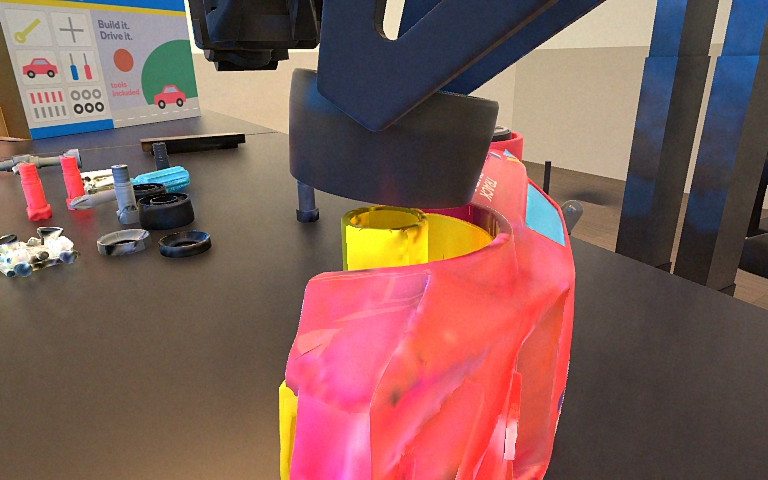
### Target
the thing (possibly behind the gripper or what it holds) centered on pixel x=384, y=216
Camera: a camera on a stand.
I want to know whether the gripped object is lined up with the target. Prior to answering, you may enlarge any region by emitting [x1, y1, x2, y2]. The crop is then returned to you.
[170, 10, 490, 330]
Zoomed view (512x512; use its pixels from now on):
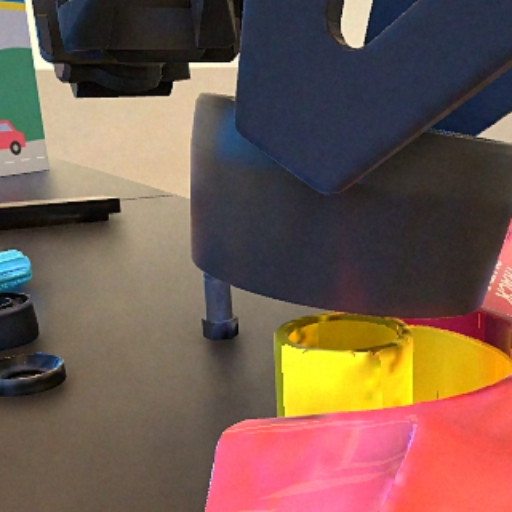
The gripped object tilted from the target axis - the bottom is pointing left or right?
Left
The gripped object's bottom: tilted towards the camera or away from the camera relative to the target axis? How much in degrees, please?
Towards, 2 degrees
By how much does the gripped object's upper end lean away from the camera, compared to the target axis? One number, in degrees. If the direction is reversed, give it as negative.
2
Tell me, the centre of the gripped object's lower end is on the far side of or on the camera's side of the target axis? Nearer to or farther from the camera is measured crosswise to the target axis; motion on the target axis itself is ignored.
Far side
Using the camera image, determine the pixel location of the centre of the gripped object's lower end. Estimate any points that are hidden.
(338, 276)
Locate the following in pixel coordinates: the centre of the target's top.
(343, 330)
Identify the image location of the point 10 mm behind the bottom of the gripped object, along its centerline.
(348, 210)
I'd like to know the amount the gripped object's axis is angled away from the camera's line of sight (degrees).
78 degrees
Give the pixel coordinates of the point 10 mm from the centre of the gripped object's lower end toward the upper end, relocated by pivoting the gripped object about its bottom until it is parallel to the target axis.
(337, 209)
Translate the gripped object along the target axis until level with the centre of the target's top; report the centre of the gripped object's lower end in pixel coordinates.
(339, 313)
